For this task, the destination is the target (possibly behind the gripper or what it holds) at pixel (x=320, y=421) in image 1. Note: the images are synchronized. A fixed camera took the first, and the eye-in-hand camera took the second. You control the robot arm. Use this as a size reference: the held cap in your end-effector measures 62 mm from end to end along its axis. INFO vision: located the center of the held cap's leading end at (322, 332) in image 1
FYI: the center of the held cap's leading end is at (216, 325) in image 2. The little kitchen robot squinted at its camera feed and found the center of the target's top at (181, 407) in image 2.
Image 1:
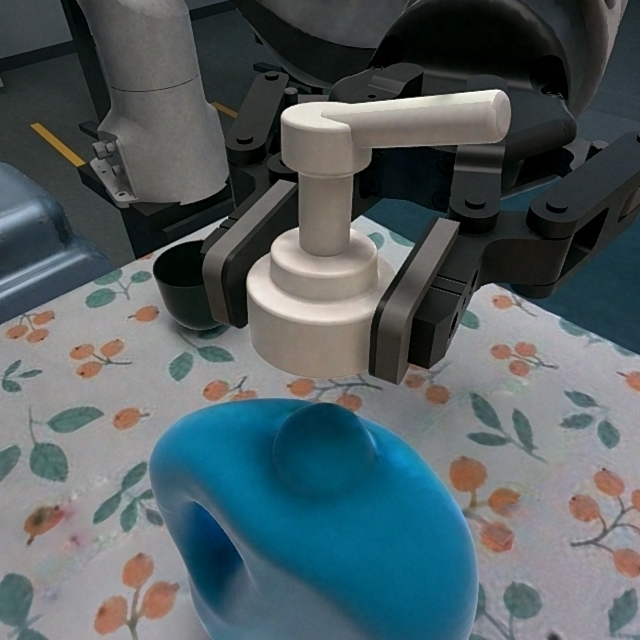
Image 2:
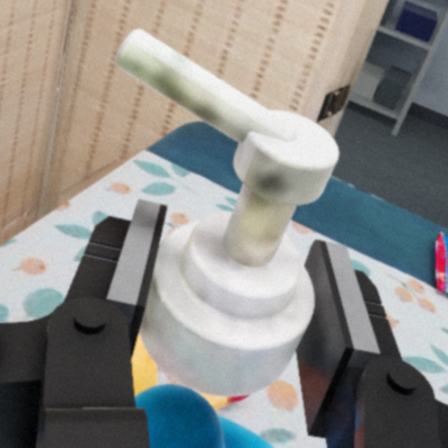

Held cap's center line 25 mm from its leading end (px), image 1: (323, 243)
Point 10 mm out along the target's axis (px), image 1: (319, 399)
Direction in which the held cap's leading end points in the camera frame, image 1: [-0.01, 0.81, 0.59]
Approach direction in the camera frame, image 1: [0.05, 0.74, 0.67]
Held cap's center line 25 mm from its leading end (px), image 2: (249, 245)
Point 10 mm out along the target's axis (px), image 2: (191, 378)
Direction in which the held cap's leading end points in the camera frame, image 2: [-0.31, 0.82, 0.49]
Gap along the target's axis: 31 mm
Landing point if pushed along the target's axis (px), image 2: (179, 420)
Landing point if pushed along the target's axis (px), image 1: (326, 411)

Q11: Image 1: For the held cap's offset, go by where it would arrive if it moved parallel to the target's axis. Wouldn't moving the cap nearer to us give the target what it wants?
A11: Yes

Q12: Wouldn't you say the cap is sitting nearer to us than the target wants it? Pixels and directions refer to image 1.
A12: No

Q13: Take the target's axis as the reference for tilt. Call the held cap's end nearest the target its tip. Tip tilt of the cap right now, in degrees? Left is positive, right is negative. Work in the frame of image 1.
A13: +4°

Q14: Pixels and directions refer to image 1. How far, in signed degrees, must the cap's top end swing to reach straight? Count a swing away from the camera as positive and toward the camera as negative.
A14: -6°

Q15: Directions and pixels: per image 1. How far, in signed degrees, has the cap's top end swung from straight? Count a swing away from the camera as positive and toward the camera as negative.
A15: +6°

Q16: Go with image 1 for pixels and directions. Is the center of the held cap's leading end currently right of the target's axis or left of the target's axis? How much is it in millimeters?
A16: 2 mm right
